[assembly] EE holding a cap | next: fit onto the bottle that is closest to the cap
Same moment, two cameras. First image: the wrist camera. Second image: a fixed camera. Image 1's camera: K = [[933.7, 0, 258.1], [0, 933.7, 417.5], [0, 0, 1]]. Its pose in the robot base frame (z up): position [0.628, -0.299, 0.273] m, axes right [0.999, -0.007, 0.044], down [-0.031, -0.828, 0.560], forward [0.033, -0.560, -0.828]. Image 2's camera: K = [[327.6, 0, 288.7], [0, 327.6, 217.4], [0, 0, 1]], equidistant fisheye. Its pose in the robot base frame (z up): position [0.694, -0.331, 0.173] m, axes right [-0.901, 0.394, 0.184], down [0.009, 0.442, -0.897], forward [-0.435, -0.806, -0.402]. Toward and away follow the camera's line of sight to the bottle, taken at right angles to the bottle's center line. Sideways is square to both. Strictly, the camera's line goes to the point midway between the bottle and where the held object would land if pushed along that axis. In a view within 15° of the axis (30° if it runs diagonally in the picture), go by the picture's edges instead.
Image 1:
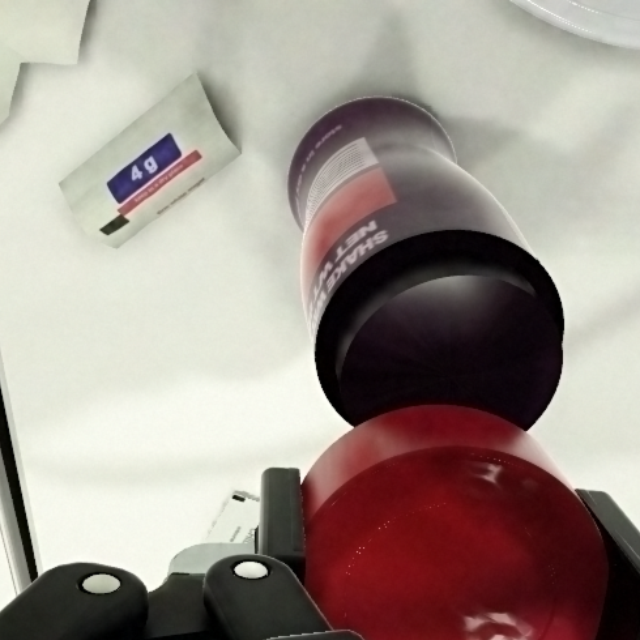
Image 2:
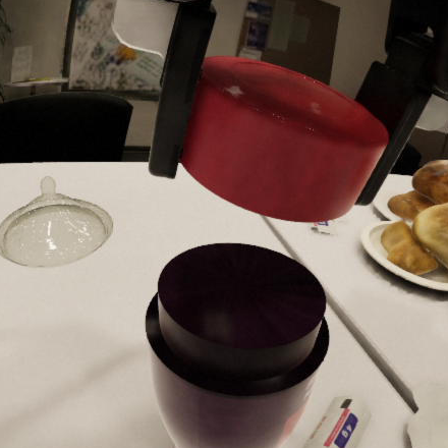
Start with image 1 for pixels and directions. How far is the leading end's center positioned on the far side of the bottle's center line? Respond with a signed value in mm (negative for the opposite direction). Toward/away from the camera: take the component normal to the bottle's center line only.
+12

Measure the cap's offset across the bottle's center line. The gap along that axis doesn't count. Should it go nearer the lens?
Yes

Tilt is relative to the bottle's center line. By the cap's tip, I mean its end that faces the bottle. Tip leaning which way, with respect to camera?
Away from the camera.

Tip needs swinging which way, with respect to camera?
Toward the camera.

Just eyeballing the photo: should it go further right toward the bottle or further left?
It should go further right.

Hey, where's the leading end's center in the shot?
(430, 539)

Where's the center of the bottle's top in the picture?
(451, 377)

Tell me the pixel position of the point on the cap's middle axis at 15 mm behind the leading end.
(443, 581)

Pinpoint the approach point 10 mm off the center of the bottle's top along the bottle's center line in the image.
(463, 406)

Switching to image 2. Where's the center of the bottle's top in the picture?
(243, 285)

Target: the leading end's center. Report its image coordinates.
(268, 160)

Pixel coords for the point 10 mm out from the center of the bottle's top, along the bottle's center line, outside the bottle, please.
(248, 251)

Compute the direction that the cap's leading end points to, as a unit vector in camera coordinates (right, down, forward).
[-0.35, 0.75, 0.56]

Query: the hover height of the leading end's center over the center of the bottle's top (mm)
28 mm

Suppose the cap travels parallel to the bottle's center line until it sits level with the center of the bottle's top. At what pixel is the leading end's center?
(253, 250)

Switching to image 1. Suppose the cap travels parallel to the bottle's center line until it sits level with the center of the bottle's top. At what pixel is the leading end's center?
(403, 446)
